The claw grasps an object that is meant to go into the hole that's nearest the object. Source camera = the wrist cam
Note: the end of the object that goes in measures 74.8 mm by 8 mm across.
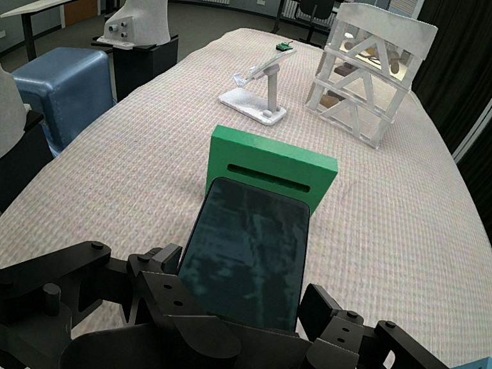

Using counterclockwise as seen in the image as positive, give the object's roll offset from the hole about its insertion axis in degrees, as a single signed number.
-2

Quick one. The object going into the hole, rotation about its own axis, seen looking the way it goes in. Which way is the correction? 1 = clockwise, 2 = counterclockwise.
2

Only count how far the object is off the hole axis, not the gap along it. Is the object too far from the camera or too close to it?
Too close to the camera, by 18.2 mm.

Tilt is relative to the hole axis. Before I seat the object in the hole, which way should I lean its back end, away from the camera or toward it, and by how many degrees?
Toward the camera, by 5 degrees.

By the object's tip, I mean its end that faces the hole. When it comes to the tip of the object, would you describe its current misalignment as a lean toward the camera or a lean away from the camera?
Toward

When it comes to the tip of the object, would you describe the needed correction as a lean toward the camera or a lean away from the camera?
Away
